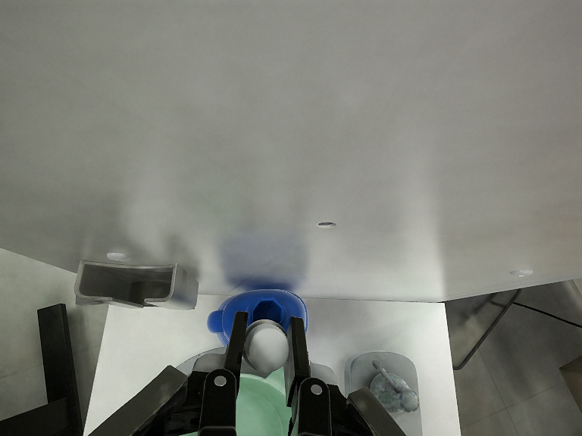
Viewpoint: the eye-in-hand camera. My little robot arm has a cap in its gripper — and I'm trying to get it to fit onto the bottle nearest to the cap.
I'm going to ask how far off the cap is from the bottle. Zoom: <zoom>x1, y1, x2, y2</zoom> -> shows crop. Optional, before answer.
<zoom>180, 256, 360, 436</zoom>
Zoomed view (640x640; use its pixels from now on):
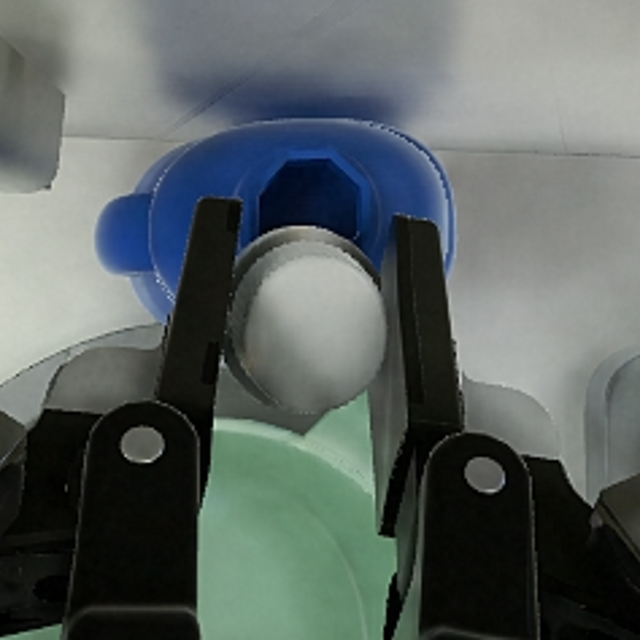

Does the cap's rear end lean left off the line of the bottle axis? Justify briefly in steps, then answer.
Lower end at (299, 314)
20 mm back along its center line: (311, 327)
If it were straight, that would be at (302, 318)
The difference has a component of 9.2 px right
At about 7.55 px/mm, that's 9.2 / 7.55 = 1.2 mm
Its rear end leans asin(1.2 / 20) = 3° that way, so its lower end points left
So: No

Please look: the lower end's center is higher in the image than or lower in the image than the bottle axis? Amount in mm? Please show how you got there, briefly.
Lower end at (299, 314), bottle at (310, 212)
Gap along the axis ≈ 2.7 mm
Pushed straight on, it lands at (298, 313)
Its miss has a component of 101.7 px down in the image
Scale that way ≈ 6.87 px/mm
Offset = 101.7 / 6.87 = 14.8 mm
So: Lower, 14.8 mm
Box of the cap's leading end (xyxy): [215, 226, 382, 406]
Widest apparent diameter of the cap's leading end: 181 px
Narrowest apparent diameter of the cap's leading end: 167 px
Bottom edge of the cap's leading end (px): (296, 406)
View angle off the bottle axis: 3 degrees
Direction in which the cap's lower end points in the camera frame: [-0.16, 0.27, 0.95]
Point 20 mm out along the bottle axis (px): (315, 204)
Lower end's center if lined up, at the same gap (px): (311, 211)
